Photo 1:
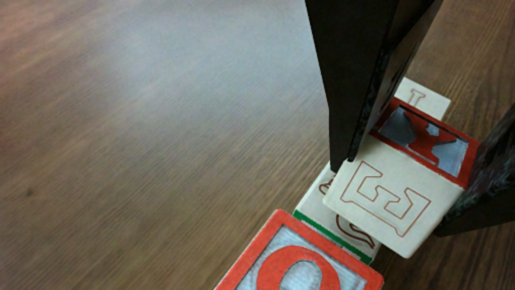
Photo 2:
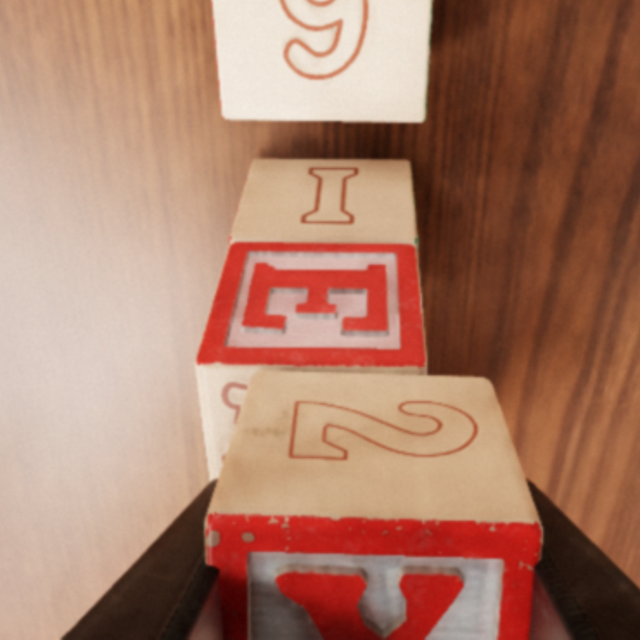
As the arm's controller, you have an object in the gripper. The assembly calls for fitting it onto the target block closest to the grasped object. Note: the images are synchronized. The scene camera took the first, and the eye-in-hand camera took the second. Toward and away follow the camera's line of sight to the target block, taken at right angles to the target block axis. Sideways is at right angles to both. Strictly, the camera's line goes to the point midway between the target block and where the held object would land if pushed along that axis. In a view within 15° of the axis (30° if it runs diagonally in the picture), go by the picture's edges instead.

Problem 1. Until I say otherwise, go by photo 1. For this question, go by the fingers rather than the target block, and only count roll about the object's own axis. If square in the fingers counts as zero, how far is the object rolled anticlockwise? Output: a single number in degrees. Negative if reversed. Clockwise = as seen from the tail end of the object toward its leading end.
-1

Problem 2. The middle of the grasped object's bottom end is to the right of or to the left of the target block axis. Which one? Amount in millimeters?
right, 7 mm

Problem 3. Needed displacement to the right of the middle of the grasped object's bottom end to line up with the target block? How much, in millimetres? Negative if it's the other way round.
-7

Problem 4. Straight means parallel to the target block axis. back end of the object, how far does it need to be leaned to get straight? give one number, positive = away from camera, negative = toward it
-16°

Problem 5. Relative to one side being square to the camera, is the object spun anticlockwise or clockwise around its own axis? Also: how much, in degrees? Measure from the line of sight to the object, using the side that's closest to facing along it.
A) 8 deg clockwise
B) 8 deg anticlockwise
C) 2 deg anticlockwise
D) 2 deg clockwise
C
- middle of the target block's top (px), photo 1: (353, 201)
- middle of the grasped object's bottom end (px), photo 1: (377, 205)
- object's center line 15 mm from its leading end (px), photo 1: (399, 173)
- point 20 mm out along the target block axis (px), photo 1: (372, 168)
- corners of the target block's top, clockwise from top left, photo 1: (335, 151), (408, 194), (373, 260), (294, 208)
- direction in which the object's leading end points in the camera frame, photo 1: [-0.27, 0.75, 0.60]
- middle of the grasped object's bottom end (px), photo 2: (368, 478)
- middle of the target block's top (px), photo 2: (313, 452)
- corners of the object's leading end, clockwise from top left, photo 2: (250, 367), (493, 375), (477, 582), (251, 575)
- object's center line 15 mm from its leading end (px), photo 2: (368, 554)
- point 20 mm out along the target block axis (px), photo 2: (301, 585)
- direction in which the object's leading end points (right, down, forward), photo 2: [0.00, -0.25, 0.97]
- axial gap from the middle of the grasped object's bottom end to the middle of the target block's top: 5 mm
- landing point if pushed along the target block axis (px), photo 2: (368, 451)
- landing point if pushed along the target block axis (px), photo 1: (372, 212)

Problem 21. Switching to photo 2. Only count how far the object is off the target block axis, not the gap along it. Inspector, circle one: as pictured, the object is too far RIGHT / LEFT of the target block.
Right

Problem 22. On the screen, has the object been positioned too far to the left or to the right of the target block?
It has been positioned too far to the right.
